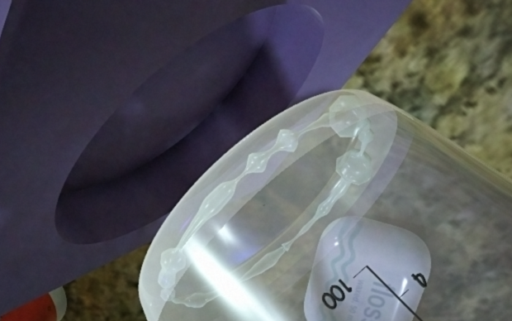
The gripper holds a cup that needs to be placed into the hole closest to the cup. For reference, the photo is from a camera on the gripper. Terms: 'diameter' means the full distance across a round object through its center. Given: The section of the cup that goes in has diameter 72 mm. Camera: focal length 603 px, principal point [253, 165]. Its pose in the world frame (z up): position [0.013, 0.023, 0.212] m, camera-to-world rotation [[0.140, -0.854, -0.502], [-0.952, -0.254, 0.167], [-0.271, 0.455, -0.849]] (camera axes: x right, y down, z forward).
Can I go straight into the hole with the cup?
Not yet. Swing the cup's rear end 8 degrees further from the camera, pivoting on its leading end. Move the cup 0.005 m nearer to the camera. Then slide it straight in.
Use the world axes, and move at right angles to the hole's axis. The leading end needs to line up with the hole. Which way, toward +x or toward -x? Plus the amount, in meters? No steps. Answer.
0.003 m +x
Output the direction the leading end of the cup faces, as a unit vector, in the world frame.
[0.30, 0.83, -0.47]
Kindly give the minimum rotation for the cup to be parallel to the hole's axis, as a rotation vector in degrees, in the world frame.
[5, -5, -5]
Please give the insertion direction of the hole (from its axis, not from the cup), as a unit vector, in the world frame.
[0.40, 0.84, -0.37]
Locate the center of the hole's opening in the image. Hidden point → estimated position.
[200, 134]
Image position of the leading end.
[259, 198]
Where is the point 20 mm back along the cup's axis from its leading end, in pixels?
[319, 265]
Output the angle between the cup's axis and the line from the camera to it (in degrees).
70
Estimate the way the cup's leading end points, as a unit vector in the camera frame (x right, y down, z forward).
[-0.63, -0.68, 0.39]
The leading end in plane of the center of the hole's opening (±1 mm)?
No
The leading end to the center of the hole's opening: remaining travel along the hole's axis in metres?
0.019 m
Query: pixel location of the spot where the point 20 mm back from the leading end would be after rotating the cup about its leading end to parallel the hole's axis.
[319, 267]
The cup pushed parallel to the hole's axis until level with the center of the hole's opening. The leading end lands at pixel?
[206, 138]
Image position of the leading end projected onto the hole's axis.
[255, 196]
